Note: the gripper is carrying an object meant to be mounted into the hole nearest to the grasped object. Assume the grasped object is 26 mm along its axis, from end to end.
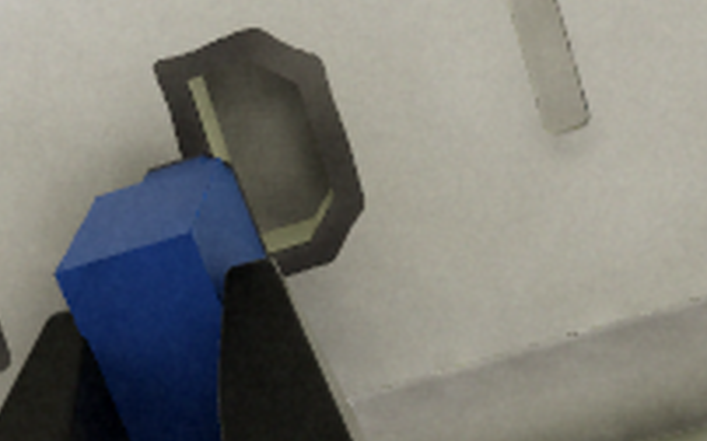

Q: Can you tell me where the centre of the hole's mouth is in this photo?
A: (266, 156)
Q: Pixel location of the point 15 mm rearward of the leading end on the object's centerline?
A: (192, 304)
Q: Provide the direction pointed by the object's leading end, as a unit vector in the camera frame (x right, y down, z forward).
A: [0.19, -0.45, 0.87]
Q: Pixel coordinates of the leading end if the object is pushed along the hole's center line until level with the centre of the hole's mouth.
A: (220, 228)
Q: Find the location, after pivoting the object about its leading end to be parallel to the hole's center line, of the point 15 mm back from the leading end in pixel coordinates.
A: (201, 272)
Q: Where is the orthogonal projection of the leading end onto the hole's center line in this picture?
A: (264, 162)
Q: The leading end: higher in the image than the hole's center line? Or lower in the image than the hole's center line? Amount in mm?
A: 7.1 mm lower
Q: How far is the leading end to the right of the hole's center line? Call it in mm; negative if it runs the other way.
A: -4.3
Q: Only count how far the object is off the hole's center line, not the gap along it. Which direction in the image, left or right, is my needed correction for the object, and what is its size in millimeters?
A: Right, 4.3 mm
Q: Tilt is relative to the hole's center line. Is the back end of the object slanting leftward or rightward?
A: It slants leftward.
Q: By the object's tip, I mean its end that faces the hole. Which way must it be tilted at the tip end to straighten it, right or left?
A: left
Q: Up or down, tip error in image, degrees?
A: Up 11°
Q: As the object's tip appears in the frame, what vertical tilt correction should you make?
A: Tip tilted down
